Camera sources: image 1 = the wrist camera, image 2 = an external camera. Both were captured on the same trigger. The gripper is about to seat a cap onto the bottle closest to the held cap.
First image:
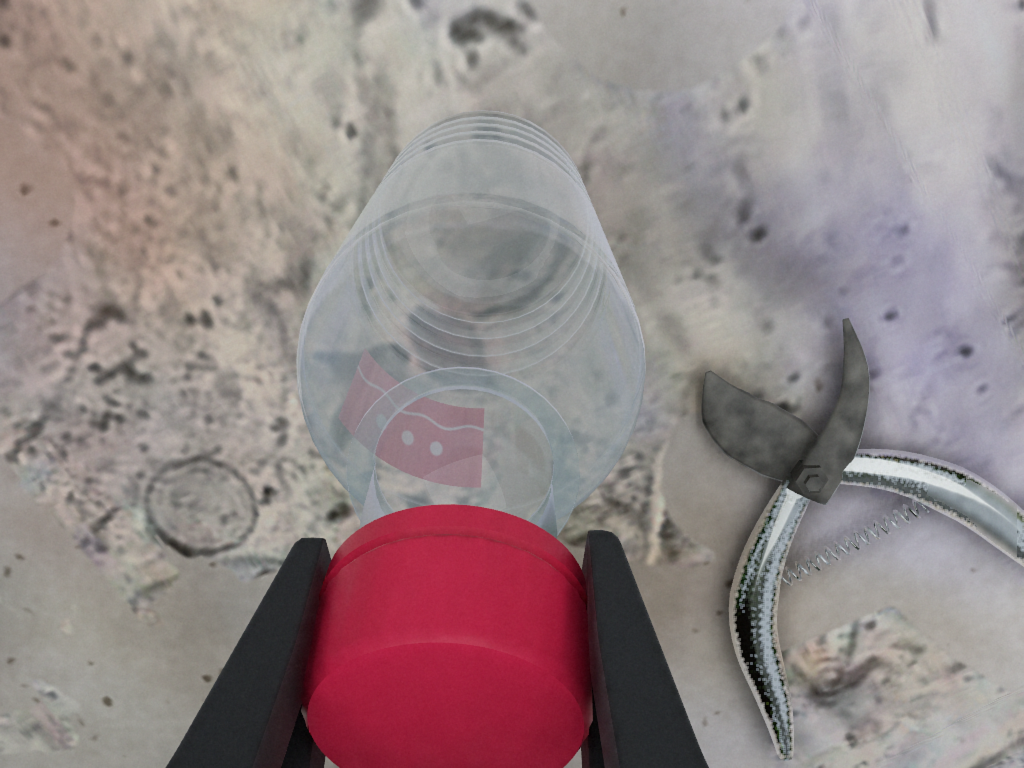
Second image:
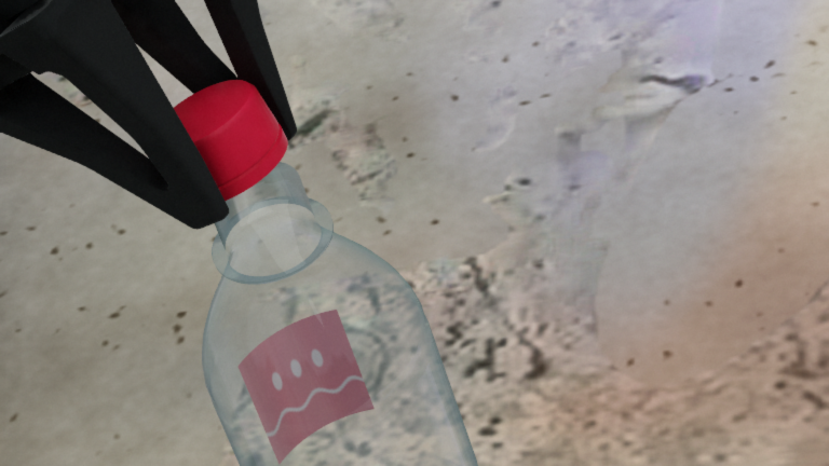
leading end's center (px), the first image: (456, 597)
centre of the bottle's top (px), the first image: (458, 537)
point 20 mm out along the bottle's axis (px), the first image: (450, 635)
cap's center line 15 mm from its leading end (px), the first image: (447, 706)
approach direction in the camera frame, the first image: [-0.01, -0.38, 0.93]
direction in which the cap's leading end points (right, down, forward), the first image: [0.02, -0.62, 0.79]
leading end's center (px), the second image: (233, 169)
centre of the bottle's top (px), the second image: (254, 192)
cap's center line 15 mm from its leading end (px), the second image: (205, 122)
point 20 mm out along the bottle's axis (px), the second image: (231, 133)
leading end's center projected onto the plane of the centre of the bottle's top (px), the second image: (241, 190)
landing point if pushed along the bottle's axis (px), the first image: (459, 564)
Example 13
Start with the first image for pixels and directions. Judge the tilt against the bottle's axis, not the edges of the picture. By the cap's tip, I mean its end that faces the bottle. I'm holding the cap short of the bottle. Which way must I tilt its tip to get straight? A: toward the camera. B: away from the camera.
B
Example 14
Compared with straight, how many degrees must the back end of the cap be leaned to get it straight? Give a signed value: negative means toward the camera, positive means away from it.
-15.8°
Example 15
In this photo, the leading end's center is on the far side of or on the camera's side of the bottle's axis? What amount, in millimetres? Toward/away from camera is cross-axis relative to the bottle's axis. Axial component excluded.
far side, 4.0 mm
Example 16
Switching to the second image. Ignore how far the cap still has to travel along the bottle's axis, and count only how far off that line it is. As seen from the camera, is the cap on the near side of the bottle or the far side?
far
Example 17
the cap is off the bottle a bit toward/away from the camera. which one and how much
away, 3.0 mm
